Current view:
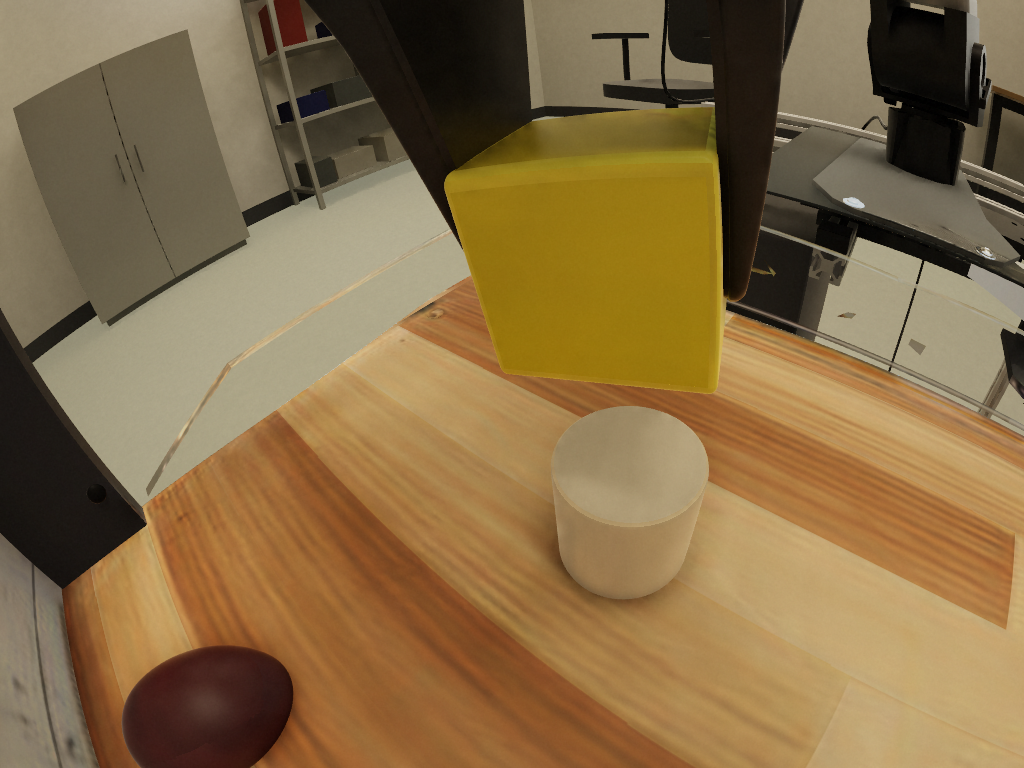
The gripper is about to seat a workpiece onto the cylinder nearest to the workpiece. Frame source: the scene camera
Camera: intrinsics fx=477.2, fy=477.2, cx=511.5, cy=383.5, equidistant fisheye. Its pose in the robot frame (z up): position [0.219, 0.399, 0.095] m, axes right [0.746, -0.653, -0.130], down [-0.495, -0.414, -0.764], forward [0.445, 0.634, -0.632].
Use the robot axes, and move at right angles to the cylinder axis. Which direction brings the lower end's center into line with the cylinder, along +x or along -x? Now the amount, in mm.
2.1 mm -x

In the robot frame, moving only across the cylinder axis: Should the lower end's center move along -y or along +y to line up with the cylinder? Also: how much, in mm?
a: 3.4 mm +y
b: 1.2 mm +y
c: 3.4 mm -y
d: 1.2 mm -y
c

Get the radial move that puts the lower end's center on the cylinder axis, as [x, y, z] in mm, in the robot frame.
[-2.1, -3.4, 0.0]

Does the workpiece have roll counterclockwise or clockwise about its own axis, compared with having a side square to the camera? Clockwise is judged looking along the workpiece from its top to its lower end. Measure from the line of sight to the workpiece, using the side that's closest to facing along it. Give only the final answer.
Clockwise

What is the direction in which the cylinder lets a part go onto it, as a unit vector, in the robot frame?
[0.00, 0.00, -1.00]

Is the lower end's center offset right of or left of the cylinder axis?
Left

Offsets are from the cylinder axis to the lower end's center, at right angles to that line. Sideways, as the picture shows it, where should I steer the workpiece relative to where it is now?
Further right

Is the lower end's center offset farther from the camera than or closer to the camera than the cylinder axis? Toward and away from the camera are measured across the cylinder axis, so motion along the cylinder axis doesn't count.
Farther

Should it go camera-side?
Yes.

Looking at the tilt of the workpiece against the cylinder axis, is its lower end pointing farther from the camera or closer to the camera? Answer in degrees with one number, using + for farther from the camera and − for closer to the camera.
2

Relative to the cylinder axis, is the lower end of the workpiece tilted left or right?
Right
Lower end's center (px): [627, 323]
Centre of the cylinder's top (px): [630, 457]
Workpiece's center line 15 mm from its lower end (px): [615, 231]
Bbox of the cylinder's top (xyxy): [550, 403, 709, 524]
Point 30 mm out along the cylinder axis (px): [637, 312]
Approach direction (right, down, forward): [0.13, 0.76, 0.63]
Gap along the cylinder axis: 25.8 mm
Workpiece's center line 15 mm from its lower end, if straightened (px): [626, 229]
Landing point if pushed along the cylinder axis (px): [623, 442]
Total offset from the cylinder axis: 4.0 mm
